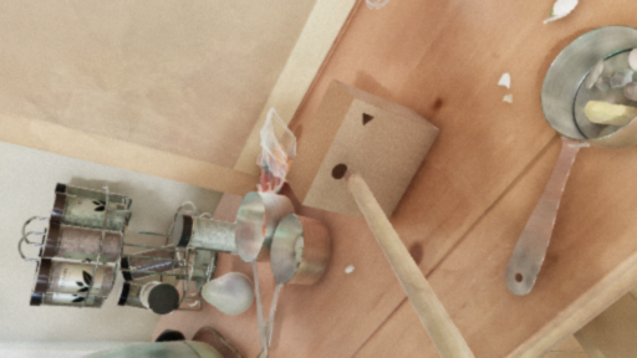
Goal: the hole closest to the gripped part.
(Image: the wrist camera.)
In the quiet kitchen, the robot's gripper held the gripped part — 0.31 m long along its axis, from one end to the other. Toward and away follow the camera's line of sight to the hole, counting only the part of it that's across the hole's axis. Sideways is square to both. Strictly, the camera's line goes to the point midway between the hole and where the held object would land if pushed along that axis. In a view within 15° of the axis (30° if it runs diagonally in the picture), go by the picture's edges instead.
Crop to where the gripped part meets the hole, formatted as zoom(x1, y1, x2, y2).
zoom(300, 110, 430, 240)
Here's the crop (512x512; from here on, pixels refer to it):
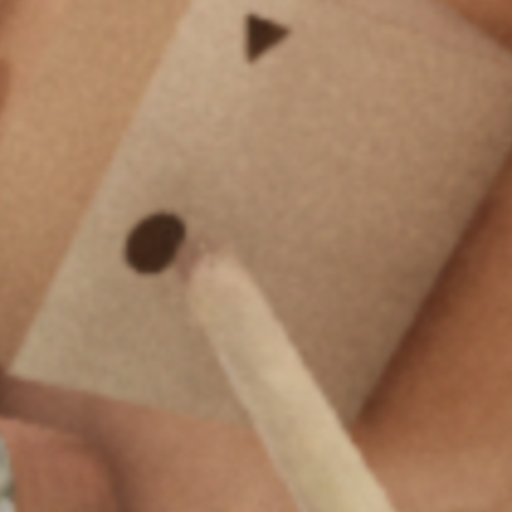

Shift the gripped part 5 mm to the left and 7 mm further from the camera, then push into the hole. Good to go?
Not yet. Swing the gripped part's tail end 5° to the right and 9° further from the camera, pivoting on its leading end. Then make that move, and slide it straight in.
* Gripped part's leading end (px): (199, 255)
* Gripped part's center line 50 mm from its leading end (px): (276, 391)
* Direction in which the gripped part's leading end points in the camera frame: [-0.19, -0.45, 0.87]
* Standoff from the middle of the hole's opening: 20 mm
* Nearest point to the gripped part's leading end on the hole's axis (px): (196, 294)
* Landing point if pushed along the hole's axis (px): (157, 205)
